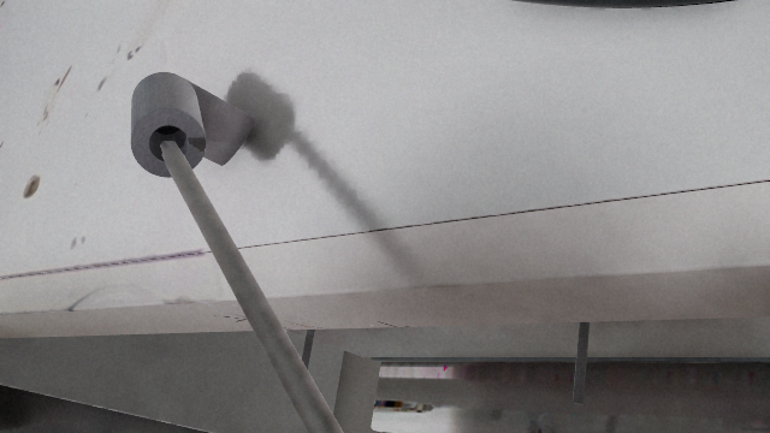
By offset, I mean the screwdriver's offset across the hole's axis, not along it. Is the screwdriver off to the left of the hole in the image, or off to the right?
It's off to the left.

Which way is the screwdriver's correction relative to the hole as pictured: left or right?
Right

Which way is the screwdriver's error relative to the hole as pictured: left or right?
Left

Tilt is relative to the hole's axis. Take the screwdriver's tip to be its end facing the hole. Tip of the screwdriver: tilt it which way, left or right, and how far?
11° to the right

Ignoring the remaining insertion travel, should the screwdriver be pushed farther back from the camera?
Yes.

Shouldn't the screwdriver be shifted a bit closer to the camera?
No

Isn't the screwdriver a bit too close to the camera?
Yes

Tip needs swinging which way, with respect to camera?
Away from the camera.
